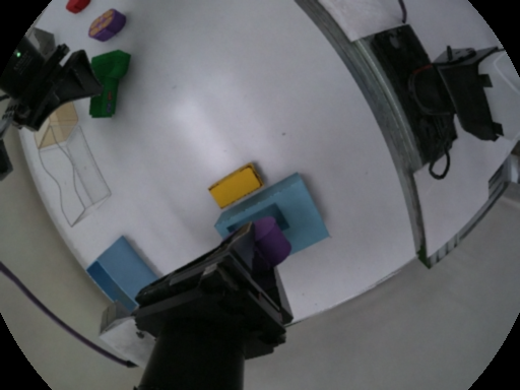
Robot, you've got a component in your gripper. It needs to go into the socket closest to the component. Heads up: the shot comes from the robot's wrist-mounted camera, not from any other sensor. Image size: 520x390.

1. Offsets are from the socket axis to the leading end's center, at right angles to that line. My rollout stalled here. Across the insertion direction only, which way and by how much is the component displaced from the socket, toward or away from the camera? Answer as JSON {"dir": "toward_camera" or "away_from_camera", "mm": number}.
{"dir": "toward_camera", "mm": 6.3}

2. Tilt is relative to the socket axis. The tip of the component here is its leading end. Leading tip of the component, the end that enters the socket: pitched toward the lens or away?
Toward the lens

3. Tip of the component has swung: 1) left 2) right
2

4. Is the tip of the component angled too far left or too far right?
Too far right
